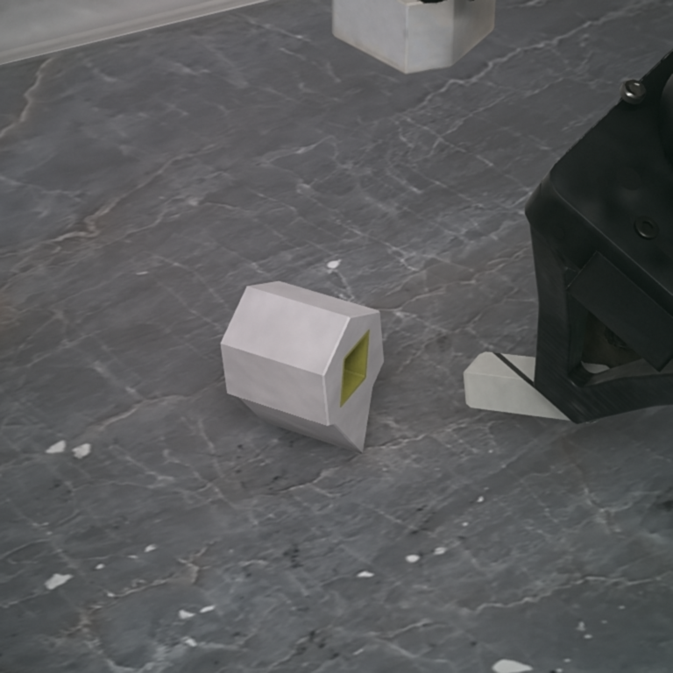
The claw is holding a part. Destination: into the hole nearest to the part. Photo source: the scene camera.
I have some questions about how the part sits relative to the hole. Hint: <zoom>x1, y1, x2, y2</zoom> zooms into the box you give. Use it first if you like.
<zoom>300, 220, 600, 520</zoom>
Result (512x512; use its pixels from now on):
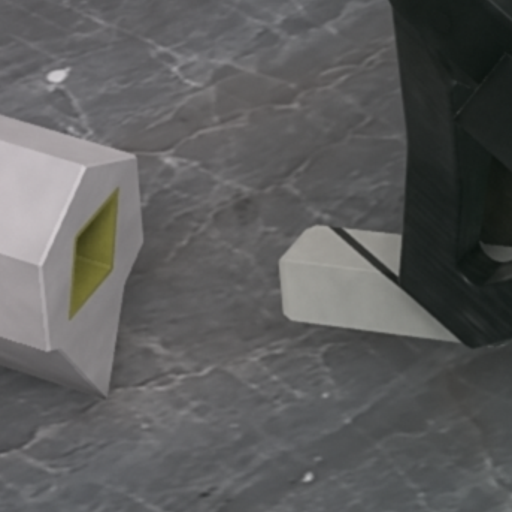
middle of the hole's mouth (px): (93, 253)
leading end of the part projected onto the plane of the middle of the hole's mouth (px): (108, 214)
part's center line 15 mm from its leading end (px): (377, 281)
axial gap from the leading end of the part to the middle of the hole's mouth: 33.0 mm
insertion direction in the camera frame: [-0.86, -0.26, 0.43]
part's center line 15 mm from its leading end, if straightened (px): (380, 298)
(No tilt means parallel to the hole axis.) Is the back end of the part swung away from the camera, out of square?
No
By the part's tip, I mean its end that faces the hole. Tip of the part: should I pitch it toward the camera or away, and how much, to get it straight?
Toward, 10°
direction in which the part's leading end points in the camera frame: [-0.81, -0.09, 0.58]
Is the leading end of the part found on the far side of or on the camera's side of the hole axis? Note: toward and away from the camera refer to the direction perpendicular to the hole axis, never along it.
far side
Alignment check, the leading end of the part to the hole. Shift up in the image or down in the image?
down
